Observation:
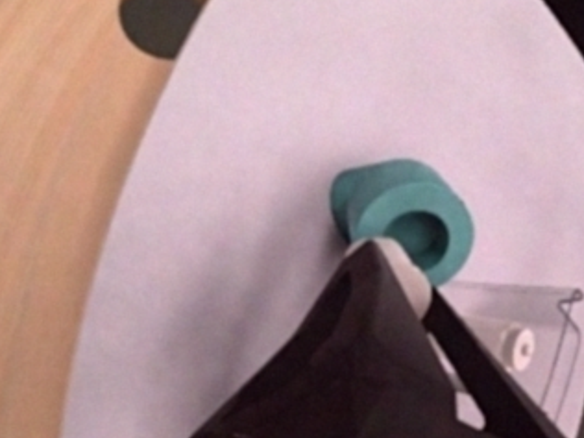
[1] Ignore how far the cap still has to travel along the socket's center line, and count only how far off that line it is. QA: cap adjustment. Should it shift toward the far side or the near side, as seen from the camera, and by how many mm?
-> Near side, 1.6 mm

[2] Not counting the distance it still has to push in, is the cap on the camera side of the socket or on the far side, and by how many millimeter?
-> On the far side, 1.6 mm.

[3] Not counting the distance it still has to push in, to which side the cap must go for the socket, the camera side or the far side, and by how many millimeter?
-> To the camera side, 1.6 mm.

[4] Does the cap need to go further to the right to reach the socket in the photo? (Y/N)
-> Y

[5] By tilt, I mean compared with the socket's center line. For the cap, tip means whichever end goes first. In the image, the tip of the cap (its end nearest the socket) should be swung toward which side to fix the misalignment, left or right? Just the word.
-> right

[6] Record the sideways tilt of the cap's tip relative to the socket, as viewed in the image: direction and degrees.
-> Left, 5°
